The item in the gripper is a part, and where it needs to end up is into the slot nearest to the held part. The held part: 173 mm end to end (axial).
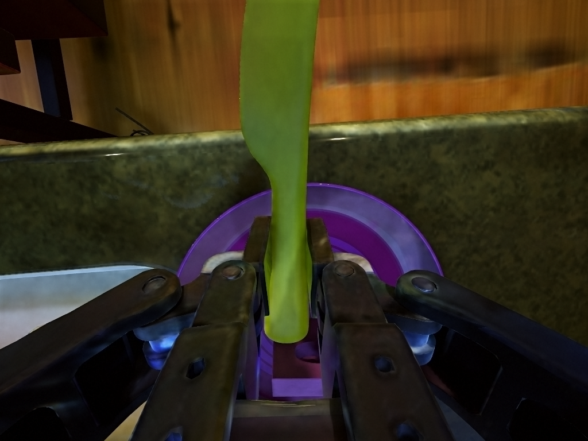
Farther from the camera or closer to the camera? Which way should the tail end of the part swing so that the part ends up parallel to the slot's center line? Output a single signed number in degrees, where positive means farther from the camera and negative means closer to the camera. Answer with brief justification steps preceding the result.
Leading end at (286, 340)
50 mm back along its center line: (288, 269)
If it were straight, that would be at (288, 285)
The difference has a component of 17.2 px farther from the camera
At about 1.9 px/mm, that's 17.2 / 1.9 = 9.1 mm
Its tail end leans asin(9.1 / 50) = 10° that way, so its leading end points closer to the camera
=> -10
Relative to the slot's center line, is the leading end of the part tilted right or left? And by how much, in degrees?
2 deg right
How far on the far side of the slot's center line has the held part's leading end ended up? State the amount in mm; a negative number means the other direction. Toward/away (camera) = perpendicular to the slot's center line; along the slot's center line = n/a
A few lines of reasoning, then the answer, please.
Leading end at (286, 340), slot at (318, 351)
Gap along the axis ≈ 4.3 mm
Pushed straight in, it lands at (286, 344)
Its miss has a component of 1.9 px farther from the camera
Scale that way ≈ 1.87 px/mm
Offset = 1.9 / 1.87 = 1.0 mm
=> 1.0
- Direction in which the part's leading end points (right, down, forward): [-0.03, 0.88, 0.48]
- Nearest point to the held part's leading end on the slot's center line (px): (318, 348)
